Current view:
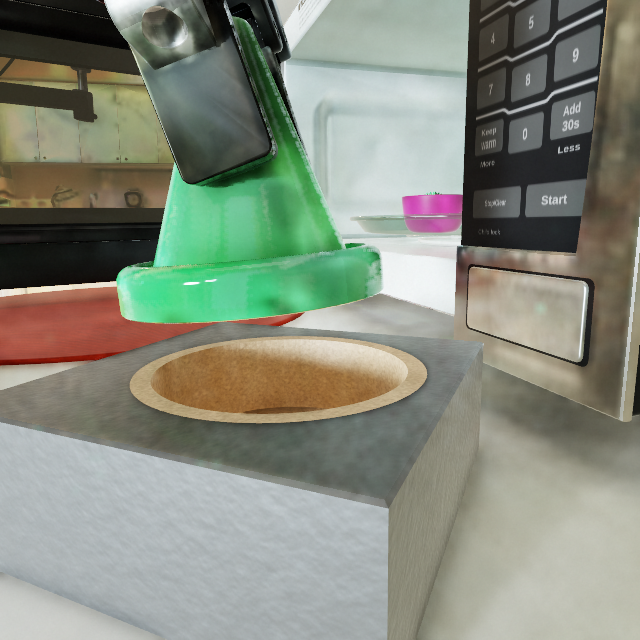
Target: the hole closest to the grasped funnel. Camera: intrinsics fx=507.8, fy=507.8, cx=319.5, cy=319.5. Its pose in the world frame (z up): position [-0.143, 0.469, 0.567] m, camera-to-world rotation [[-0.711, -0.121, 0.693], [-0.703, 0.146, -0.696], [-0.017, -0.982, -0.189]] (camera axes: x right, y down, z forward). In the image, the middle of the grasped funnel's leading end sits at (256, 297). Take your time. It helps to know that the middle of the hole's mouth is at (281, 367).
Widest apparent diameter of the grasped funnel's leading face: 263 px
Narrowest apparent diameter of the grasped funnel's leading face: 34 px
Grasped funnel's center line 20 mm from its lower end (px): (248, 224)
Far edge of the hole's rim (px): (278, 339)
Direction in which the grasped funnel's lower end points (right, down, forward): [0.09, 0.98, 0.18]
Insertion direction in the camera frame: [0.02, 0.98, 0.19]
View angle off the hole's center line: 74°
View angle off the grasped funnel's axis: 83°
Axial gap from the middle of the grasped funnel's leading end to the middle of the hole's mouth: 20 mm
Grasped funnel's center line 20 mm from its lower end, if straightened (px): (253, 223)
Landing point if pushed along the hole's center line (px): (259, 369)

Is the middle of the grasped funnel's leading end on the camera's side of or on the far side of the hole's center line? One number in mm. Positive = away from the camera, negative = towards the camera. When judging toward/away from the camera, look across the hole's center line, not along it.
0

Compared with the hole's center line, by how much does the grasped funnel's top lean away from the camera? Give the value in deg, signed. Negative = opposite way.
1

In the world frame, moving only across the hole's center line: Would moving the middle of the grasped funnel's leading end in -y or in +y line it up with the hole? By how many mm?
5 mm -y

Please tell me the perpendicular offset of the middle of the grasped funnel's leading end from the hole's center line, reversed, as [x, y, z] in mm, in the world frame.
[-3.7, -5.0, 0.0]

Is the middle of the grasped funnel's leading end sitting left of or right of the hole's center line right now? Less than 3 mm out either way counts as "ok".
Left

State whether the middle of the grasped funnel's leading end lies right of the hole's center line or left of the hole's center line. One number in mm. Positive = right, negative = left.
-6

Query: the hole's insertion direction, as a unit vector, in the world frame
[0.00, 0.00, -1.00]

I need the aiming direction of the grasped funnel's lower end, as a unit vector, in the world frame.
[-0.06, -0.04, -1.00]

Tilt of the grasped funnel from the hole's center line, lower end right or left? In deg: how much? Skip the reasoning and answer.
4° right
